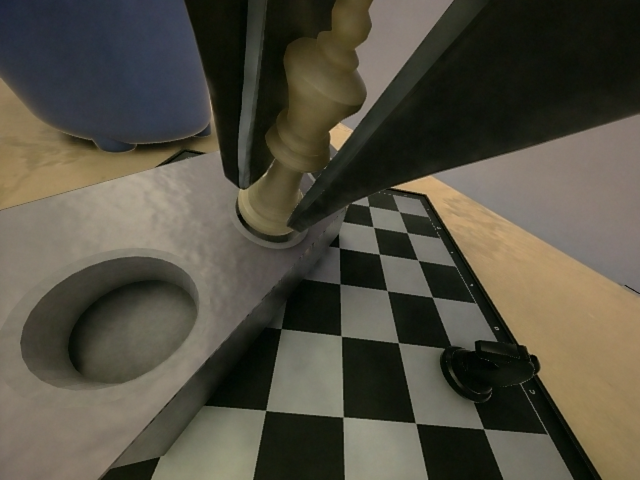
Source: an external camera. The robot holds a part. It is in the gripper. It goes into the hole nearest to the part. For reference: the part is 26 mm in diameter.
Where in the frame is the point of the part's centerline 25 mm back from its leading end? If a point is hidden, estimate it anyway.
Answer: [290, 163]
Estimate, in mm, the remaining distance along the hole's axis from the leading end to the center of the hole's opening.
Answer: 3 mm
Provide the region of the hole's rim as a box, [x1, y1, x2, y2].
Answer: [235, 185, 303, 242]
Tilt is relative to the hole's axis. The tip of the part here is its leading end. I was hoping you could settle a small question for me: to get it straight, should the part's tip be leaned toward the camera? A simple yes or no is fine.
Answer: Yes
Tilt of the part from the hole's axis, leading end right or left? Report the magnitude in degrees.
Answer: Right, 2°
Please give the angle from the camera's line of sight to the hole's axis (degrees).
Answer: 41°
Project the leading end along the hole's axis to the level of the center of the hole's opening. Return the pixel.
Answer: [270, 211]
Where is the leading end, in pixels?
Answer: [272, 206]
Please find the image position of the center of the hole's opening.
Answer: [272, 212]
